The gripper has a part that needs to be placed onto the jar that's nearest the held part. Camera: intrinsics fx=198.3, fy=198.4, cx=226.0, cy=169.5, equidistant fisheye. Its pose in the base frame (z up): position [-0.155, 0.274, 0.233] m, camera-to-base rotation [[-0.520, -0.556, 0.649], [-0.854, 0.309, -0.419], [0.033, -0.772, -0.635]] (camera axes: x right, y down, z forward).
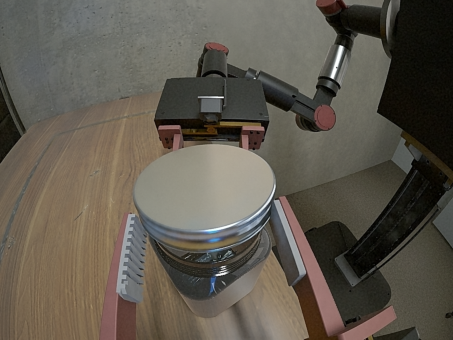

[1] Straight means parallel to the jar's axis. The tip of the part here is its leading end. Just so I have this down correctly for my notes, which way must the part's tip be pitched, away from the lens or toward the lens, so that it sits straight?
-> Away
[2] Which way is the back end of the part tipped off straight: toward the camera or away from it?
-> The back end is tipped away from the camera.
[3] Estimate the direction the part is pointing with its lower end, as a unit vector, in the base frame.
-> [-0.13, 0.00, -0.99]
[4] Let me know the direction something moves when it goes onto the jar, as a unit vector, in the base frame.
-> [0.00, 0.00, -1.00]
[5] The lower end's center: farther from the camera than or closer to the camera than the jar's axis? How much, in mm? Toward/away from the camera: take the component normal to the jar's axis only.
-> 0.3 mm closer
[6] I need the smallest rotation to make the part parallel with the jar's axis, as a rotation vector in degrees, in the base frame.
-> [0, -7, 0]
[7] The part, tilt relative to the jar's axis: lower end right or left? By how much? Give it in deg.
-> 3° right
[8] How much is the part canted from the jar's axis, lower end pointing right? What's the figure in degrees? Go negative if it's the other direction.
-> 3
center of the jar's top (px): (206, 210)
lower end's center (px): (205, 196)
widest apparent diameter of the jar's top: 113 px
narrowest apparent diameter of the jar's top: 90 px
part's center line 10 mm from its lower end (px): (203, 183)
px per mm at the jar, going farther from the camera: 1.2
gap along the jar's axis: 14.0 mm
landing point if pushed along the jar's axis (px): (206, 211)
